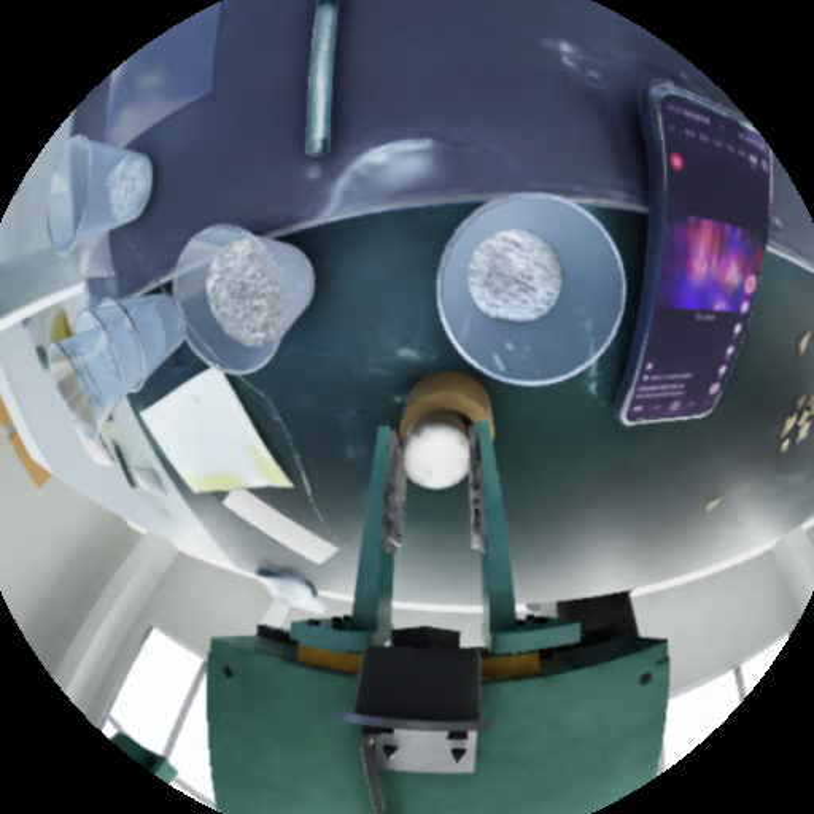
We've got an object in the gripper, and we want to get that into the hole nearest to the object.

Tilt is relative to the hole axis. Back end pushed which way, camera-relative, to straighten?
Away from the camera.
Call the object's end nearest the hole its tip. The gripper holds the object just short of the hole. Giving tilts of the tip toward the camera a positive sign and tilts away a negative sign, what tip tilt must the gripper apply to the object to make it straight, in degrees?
+12.3°
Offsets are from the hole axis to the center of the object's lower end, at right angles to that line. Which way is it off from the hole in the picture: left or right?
Left
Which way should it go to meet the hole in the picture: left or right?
Right
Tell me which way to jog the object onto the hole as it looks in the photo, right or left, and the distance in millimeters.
Right, 4.2 millimeters
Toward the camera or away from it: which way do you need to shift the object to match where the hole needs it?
Away
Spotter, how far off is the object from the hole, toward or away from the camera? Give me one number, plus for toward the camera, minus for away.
+1.4 mm
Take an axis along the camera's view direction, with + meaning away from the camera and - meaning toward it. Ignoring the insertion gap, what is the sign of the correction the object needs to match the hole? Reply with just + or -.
+
